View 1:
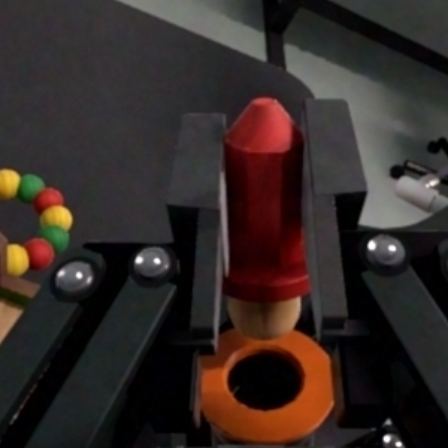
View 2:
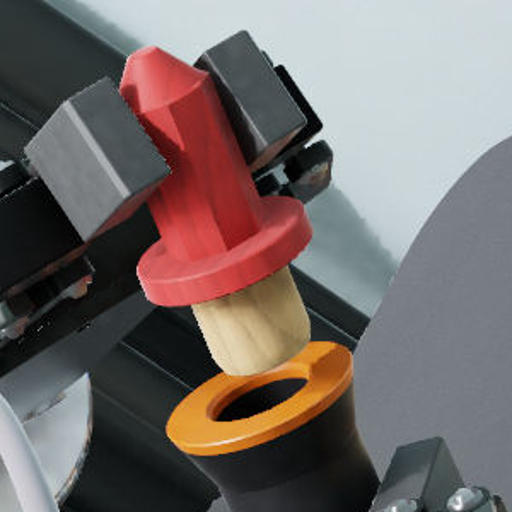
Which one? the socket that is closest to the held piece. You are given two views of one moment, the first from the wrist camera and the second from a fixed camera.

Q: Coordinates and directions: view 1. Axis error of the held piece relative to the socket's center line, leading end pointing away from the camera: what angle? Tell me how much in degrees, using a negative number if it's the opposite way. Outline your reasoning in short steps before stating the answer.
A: Leading end at [263, 318]
30 mm back along its center line: [264, 185]
If it were straight, that would be at [266, 187]
The difference has a component of 1.3 px further from the camera
At about 2.81 px/mm, that's 1.3 / 2.81 = 0.5 mm
Its rear end leans asin(0.5 / 30) = 1° that way, so its leading end points nearer to the camera
Final answer: -1
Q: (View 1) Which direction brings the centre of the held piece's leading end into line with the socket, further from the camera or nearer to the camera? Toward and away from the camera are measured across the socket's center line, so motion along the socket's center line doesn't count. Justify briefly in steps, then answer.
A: View 1: leading end at [263, 318], socket at [263, 375]
View 2: leading end at [267, 354], socket at [258, 391]
Let g be the gap along the axis, d the offset away from view 1's camera, and s the offset to the right in view 1
s ≈ -0.2 mm
In view 1 it looks 10.5 mm out along the axis: 0.66 g + 0.75 d = 10.5
In view 2 it looks 4.2 mm out along the axis: 0.94 g - 0.32 d - 0.14 s = 4.2
Solving: g = 7.1 mm, d = 7.8 mm
Final answer: Nearer
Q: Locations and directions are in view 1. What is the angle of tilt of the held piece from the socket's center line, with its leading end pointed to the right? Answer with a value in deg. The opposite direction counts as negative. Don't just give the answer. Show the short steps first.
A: Leading end at [263, 318]
30 mm back along its center line: [264, 185]
If it were straight, that would be at [266, 187]
The difference has a component of 2.3 px to the left
At about 5.76 px/mm, that's 2.3 / 5.76 = 0.4 mm
Its rear end leans asin(0.4 / 30) = 1° that way, so its leading end points to the right
Final answer: 1
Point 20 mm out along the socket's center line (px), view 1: [265, 294]
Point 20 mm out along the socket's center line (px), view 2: [202, 265]
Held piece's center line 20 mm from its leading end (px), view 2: [213, 223]
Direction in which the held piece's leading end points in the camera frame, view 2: [0.36, 0.87, 0.35]
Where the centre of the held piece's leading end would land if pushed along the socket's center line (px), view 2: [287, 399]
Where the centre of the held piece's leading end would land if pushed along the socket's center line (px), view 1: [263, 344]
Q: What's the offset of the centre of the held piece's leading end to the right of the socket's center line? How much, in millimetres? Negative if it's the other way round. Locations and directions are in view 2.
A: 3.2
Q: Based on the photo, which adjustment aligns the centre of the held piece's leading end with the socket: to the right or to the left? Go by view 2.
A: Left
